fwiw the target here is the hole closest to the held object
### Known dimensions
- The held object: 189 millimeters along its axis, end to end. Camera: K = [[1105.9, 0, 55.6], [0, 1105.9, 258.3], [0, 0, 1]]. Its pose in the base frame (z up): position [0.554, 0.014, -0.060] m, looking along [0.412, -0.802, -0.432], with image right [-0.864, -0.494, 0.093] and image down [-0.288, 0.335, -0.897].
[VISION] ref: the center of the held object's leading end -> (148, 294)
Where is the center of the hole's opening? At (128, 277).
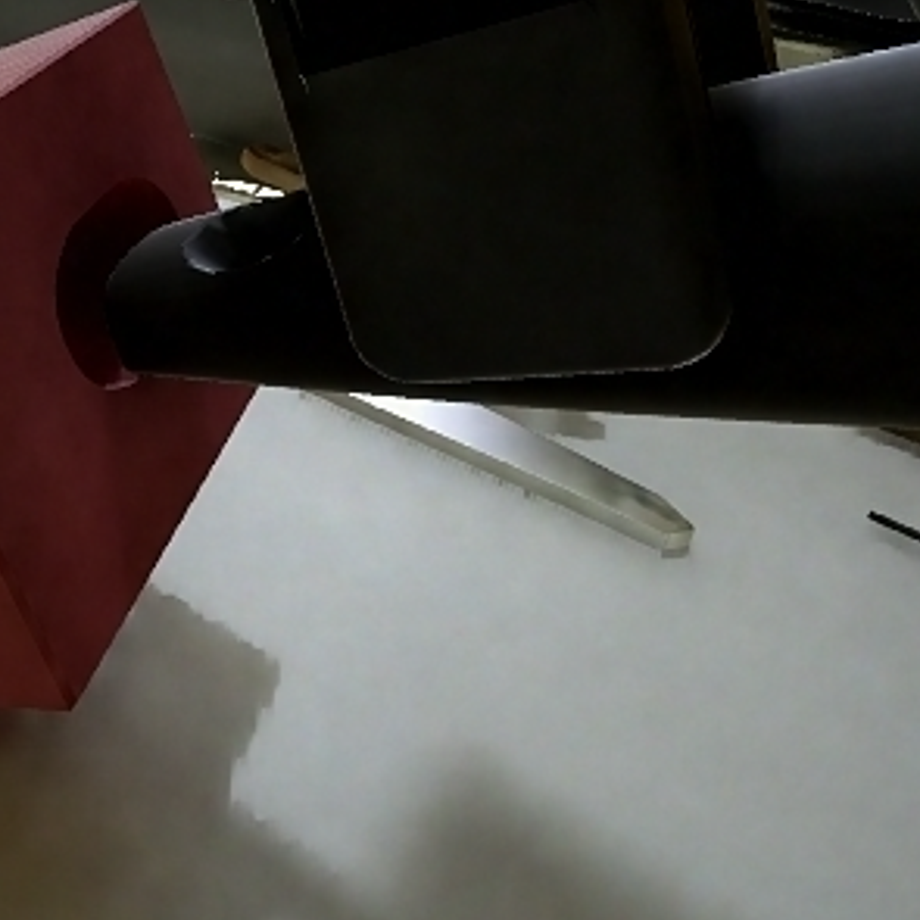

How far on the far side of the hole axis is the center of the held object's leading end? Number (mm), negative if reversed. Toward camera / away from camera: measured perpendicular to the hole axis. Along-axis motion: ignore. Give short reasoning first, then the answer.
Leading end at (148, 294), hole at (128, 277)
Gap along the axis ≈ 0.5 mm
Pushed straight in, it lands at (143, 295)
Its miss has a component of 10.4 px farther from the camera
Scale that way ≈ 5.55 px/mm
Offset = 10.4 / 5.55 = 1.9 mm
Final answer: +1.9

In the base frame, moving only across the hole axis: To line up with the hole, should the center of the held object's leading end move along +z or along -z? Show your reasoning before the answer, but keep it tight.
Move down in the image ≈ -1.9 mm, along [-0.46, 0.27, -0.85]
Move farther from the camera ≈ -1.9 mm, along [-0.13, -0.96, -0.23]
z: -1.9 × -0.85 + -1.9 × -0.23 = 2.1 mm
Final answer: +z

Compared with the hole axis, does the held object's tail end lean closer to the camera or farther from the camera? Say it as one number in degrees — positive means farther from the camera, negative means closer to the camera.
-5

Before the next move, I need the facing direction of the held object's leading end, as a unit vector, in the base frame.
[0.90, -0.10, -0.43]

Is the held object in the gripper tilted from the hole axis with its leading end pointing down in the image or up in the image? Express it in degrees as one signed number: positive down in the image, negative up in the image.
-5

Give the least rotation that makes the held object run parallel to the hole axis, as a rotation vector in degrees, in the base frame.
[3, 3, 5]
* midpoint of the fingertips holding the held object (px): (593, 274)
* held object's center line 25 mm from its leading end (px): (407, 272)
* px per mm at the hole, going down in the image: 10.8
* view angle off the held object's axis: 55 degrees
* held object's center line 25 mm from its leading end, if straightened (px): (412, 245)
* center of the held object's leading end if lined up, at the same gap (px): (133, 276)
